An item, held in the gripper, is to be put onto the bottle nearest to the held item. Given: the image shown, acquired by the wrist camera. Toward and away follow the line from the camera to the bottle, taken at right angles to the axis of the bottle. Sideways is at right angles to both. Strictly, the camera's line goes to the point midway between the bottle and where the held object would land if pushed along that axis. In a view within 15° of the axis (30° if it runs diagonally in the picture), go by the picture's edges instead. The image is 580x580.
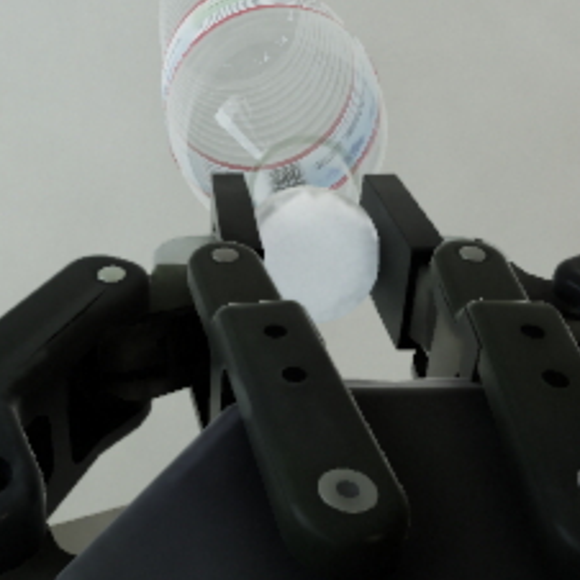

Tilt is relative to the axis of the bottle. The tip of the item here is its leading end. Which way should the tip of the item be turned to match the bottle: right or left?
Right
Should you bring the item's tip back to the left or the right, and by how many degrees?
The right, 9°
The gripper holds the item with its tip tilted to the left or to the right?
The tip is tilted to the left.
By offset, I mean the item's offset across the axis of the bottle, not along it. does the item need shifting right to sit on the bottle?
yes
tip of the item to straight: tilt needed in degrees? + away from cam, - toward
-25°
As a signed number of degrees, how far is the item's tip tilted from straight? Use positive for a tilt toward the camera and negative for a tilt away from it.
-25°
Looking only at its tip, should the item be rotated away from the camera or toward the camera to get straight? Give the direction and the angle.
Toward the camera, 25°
